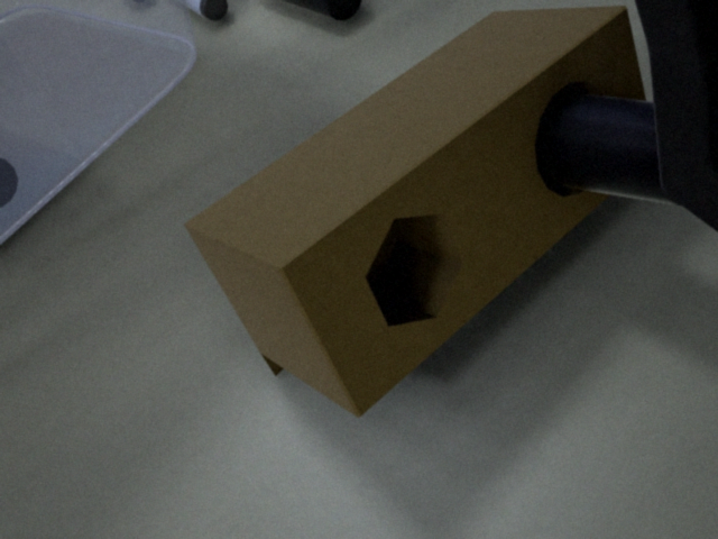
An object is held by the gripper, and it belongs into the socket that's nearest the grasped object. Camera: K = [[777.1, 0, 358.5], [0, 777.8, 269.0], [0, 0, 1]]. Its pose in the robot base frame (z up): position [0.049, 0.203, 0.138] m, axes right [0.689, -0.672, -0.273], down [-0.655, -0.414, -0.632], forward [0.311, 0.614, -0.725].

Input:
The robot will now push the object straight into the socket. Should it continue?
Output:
Yes. It's lined up and straight, so push it straight in.

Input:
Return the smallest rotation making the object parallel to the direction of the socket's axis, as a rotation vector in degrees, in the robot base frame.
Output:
[0, 0, 1]

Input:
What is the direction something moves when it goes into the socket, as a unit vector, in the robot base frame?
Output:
[0.00, 0.96, -0.27]

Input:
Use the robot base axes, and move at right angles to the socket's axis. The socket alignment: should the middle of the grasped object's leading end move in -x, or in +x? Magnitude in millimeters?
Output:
0 mm

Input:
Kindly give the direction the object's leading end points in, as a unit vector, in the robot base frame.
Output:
[0.01, 0.96, -0.26]
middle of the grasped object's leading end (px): (575, 140)
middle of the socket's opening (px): (574, 139)
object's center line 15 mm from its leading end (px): (639, 149)
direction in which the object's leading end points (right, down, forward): [-0.57, -0.24, 0.79]

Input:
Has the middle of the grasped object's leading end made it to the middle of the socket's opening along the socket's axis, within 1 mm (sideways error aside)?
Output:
yes
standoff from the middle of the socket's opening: 0 mm
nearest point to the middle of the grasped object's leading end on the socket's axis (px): (576, 139)
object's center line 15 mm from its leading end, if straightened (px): (639, 149)
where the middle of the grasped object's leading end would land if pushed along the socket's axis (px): (573, 140)
